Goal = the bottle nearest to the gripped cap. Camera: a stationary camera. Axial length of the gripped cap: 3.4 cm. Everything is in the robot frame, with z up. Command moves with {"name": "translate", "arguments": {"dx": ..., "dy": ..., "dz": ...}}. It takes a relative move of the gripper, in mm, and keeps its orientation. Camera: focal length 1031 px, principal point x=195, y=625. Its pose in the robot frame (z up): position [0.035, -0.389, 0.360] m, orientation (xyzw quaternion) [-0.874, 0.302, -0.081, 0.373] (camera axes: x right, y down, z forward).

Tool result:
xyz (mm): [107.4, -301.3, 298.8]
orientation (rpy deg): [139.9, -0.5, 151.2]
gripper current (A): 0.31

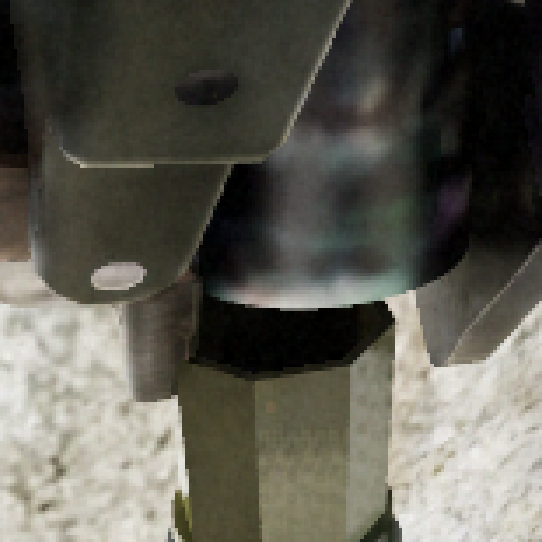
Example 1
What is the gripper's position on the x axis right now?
107.4
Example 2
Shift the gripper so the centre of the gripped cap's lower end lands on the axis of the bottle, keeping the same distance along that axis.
{"name": "translate", "arguments": {"dx": -4.5, "dy": 1.4, "dz": 0.0}}
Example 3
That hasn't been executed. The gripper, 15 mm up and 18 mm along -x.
{"name": "translate", "arguments": {"dx": -18.0, "dy": 0.0, "dz": 15.0}}
